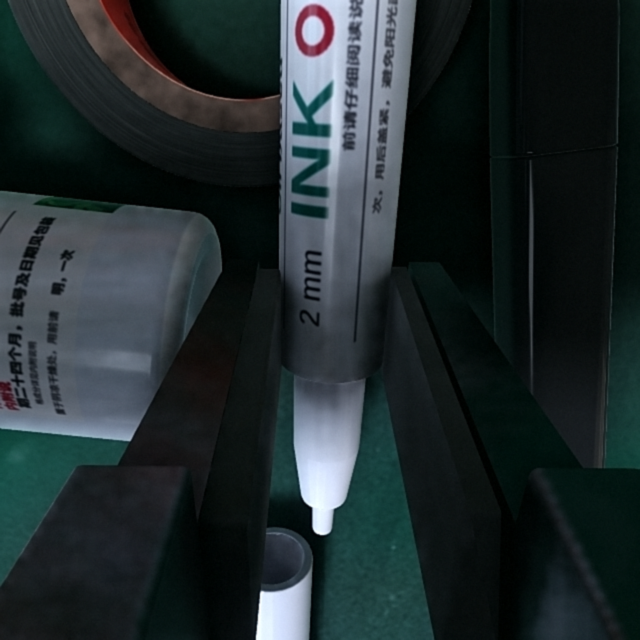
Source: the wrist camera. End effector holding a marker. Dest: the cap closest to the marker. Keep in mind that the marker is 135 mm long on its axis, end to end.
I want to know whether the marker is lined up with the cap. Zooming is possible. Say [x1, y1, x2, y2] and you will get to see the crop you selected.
[220, 340, 520, 640]
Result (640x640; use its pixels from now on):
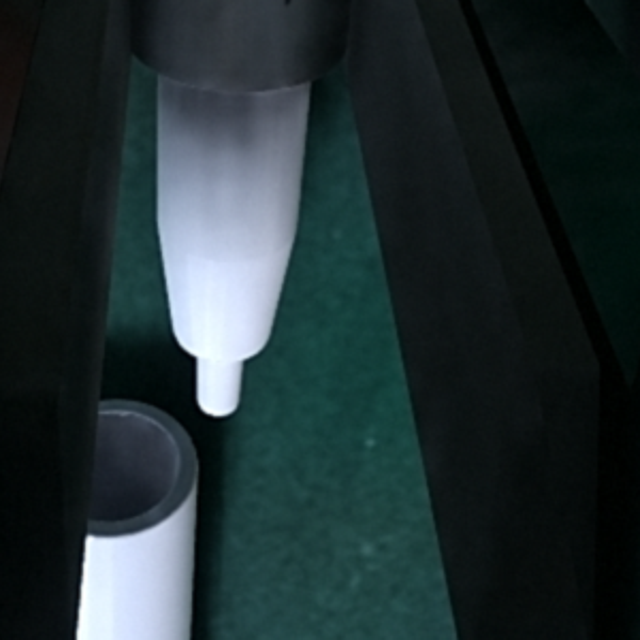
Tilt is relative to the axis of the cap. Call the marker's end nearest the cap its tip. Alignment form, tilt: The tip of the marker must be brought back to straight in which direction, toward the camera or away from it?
The tip must be brought back 2° away from the camera.
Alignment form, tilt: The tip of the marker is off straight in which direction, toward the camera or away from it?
The tip is off straight by 2° toward the camera.
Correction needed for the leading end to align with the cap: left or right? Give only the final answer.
Left
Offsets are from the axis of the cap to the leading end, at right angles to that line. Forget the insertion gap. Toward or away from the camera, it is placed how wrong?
Too much toward the camera
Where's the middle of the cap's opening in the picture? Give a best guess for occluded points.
(112, 463)
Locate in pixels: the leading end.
(217, 411)
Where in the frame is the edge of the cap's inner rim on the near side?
(109, 520)
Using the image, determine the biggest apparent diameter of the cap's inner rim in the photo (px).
130
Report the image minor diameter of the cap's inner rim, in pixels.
106
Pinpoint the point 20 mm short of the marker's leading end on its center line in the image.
(228, 194)
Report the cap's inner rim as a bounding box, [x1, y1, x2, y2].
[47, 413, 177, 519]
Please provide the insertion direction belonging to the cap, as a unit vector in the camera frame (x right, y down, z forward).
[-0.03, 0.90, 0.43]
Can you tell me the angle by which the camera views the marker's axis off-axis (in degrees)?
46
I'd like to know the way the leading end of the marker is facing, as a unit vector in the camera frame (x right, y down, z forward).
[-0.04, 0.92, 0.39]
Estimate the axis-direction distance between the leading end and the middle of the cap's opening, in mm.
12.7
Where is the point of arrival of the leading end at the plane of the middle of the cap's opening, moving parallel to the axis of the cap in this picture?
(213, 524)
